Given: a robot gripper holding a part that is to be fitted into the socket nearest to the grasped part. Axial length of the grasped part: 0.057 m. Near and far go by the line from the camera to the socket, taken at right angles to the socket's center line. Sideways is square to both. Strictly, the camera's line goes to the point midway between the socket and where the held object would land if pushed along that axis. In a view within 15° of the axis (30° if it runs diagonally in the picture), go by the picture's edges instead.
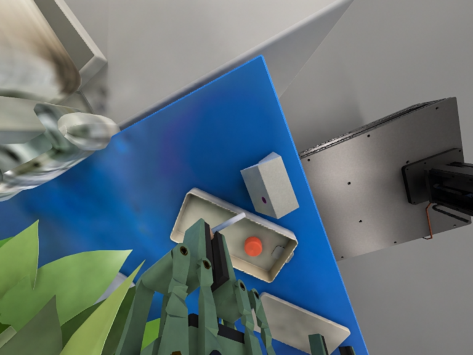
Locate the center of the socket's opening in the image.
(264, 200)
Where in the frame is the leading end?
(244, 214)
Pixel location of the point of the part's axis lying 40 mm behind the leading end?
(212, 230)
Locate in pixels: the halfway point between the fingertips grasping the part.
(205, 235)
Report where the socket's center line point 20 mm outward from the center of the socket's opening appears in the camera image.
(248, 207)
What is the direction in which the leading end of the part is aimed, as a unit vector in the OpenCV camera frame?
[0.88, -0.37, 0.31]
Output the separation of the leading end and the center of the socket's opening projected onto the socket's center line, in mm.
23 mm
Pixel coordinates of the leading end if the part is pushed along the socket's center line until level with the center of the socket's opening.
(261, 205)
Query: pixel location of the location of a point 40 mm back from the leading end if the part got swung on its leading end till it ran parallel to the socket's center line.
(212, 230)
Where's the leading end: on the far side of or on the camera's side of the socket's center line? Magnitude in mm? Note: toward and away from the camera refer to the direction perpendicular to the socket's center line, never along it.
Can't tell exactly from this view: somewhere between 11 mm to the far side and 23 mm to the far side. A closer look or another angle would help.
